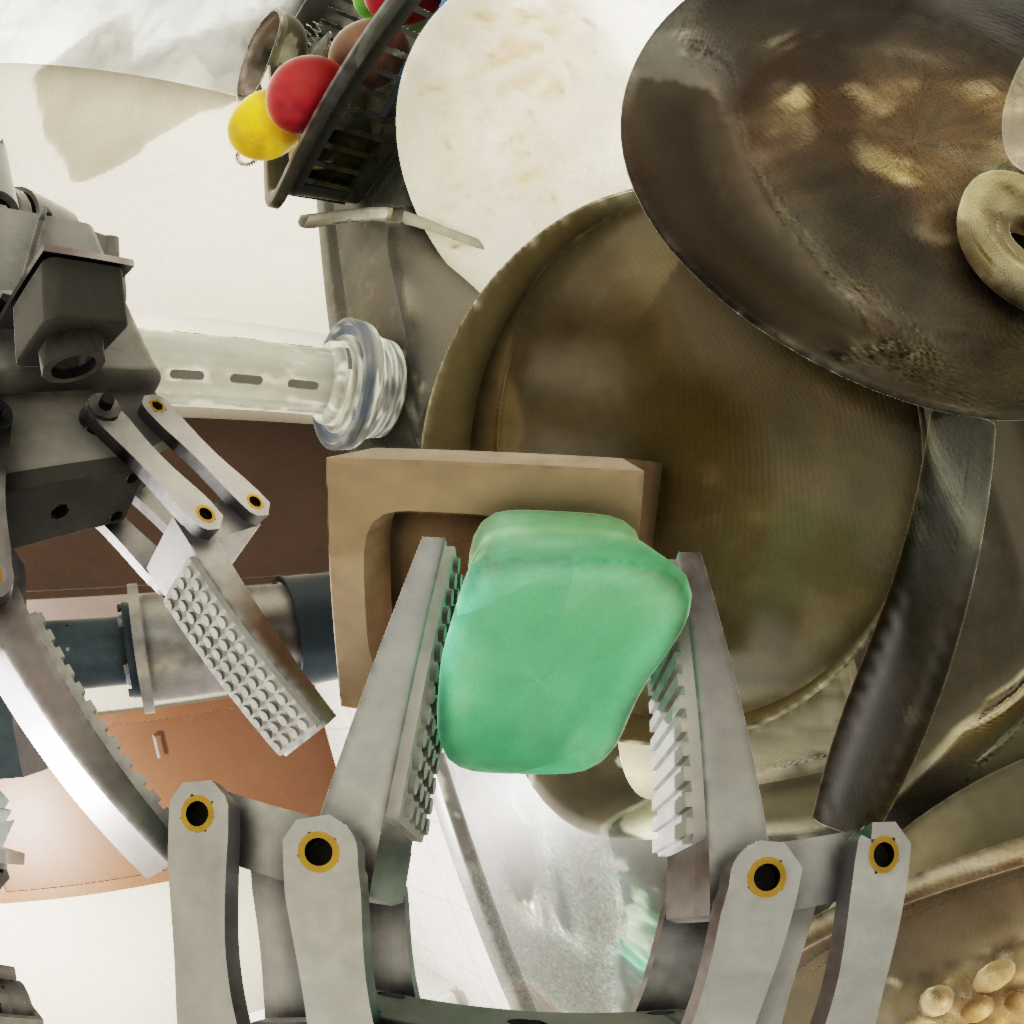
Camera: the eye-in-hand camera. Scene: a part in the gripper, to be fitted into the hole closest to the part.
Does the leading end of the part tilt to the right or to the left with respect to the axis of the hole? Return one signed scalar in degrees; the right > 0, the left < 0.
+1.3

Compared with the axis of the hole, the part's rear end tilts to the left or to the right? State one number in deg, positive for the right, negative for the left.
-1.3

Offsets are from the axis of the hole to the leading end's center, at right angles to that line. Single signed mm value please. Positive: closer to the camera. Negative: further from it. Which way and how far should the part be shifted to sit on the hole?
-9

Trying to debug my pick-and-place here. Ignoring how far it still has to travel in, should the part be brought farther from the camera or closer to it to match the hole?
Farther

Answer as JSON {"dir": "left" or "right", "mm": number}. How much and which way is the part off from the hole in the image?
{"dir": "right", "mm": 26}

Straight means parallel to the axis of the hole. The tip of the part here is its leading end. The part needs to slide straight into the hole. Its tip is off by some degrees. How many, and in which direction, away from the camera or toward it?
5.3 degrees, away from the camera.

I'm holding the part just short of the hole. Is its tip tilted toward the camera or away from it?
Away from the camera.
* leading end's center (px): (552, 608)
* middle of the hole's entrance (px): (442, 605)
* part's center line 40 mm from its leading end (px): (553, 674)
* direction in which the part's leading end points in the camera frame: [0.07, -0.09, 0.99]
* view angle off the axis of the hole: 24.1°
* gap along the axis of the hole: 4 mm
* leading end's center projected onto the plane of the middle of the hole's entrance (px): (551, 602)
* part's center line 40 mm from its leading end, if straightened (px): (552, 694)
